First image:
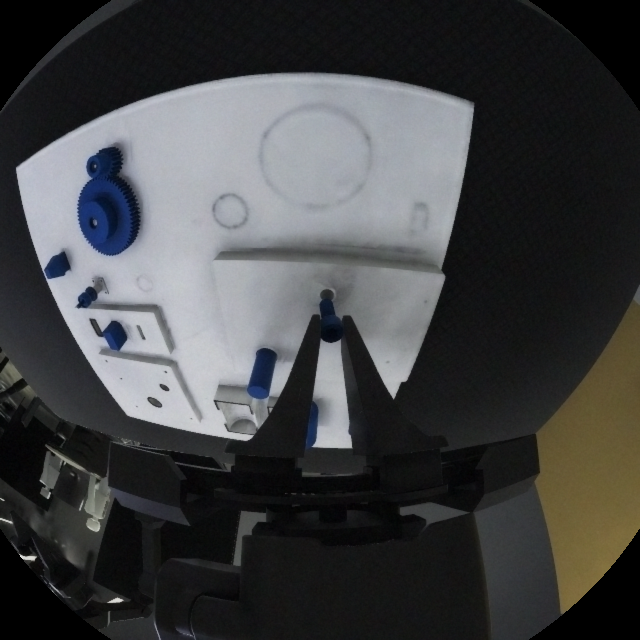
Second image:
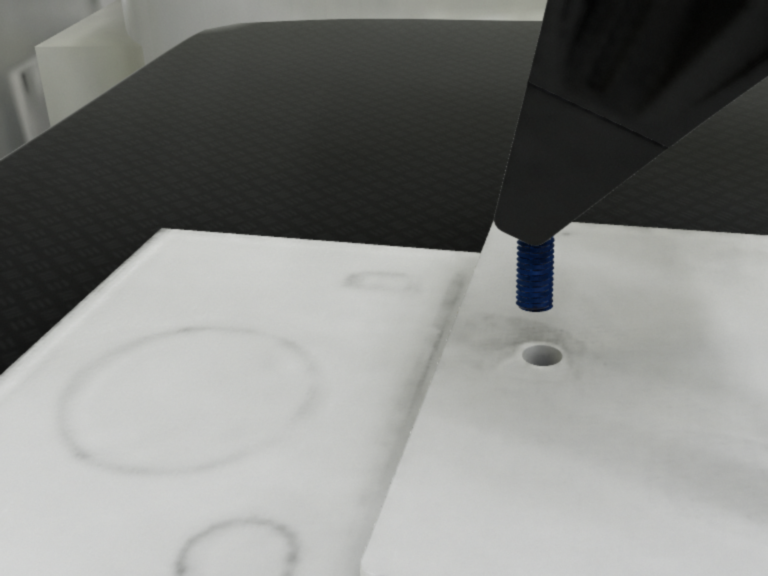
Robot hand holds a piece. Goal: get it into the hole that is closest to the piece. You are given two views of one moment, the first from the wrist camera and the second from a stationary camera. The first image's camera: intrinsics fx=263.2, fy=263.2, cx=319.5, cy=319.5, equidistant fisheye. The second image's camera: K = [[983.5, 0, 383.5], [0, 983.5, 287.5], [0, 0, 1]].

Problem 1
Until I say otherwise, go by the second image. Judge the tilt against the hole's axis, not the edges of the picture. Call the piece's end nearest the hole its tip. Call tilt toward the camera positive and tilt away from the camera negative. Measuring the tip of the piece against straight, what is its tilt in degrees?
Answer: +7°
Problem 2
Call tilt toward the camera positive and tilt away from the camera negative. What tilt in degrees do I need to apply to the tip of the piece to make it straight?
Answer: -7°
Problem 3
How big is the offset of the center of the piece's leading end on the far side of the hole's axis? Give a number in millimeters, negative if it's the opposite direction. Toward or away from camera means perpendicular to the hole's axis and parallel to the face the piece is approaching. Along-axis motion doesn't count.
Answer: -1
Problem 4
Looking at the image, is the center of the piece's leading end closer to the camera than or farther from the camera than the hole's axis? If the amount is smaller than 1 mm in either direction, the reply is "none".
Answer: none
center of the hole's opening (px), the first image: [327, 295]
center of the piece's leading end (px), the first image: [326, 304]
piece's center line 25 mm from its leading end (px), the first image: [331, 330]
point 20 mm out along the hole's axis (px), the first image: [326, 314]
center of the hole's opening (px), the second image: [542, 354]
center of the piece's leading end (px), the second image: [534, 305]
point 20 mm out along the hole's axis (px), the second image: [545, 276]
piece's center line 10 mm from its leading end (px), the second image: [535, 262]
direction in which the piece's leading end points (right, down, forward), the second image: [0.04, 0.94, 0.35]
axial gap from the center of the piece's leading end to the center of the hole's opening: 13 mm
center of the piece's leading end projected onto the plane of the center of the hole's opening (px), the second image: [532, 355]
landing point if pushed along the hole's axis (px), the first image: [326, 292]
